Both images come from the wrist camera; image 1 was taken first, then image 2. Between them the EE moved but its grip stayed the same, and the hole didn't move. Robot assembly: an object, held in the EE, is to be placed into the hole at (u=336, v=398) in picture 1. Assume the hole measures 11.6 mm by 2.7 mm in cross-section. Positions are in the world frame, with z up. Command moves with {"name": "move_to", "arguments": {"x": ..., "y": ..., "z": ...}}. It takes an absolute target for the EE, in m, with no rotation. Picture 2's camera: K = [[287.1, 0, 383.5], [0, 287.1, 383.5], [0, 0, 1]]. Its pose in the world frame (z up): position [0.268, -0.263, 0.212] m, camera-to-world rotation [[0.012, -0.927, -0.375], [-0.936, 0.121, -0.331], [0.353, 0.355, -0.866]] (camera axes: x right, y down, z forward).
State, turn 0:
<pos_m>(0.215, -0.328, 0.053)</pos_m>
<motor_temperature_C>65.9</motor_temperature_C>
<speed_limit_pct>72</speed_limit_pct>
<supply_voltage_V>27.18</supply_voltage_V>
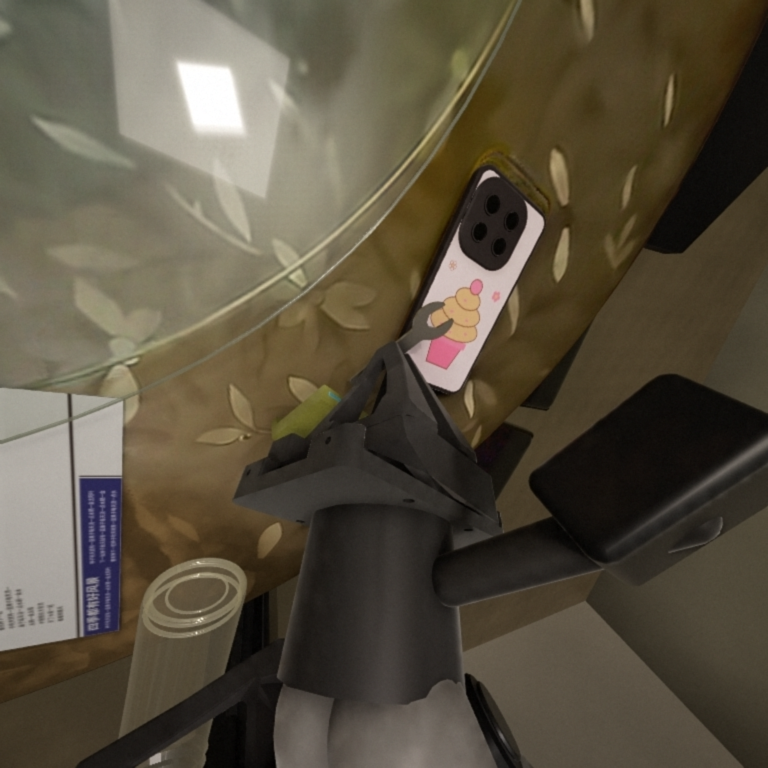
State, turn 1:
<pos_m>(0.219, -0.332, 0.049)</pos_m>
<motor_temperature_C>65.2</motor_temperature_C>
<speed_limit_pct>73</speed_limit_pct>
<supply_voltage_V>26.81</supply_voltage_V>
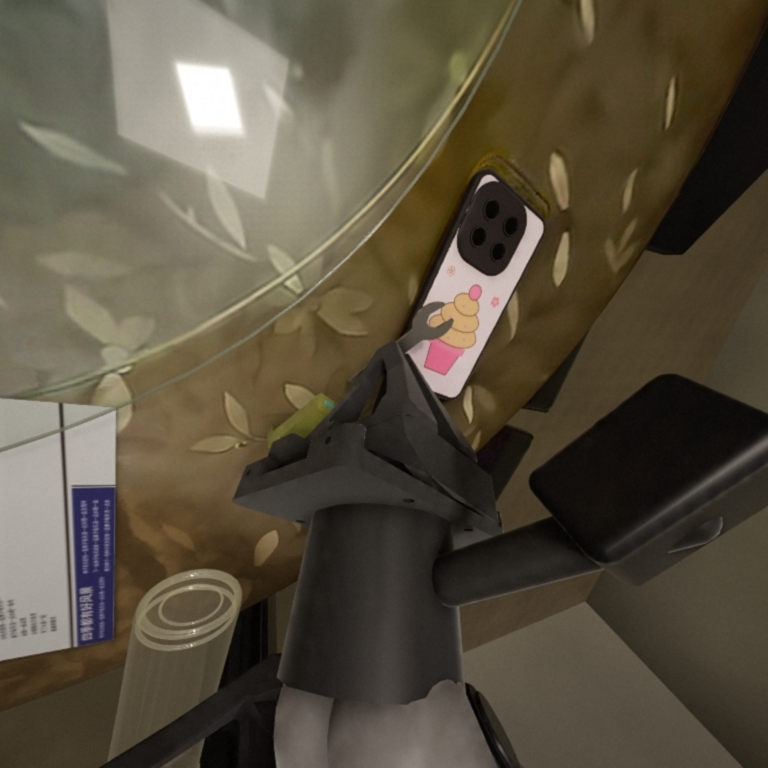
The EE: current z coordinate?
0.049
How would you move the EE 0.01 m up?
{"name": "move_to", "arguments": {"x": 0.219, "y": -0.332, "z": 0.059}}
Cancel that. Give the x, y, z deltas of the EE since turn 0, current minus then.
(0.004, -0.004, -0.004)
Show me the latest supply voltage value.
26.81 V
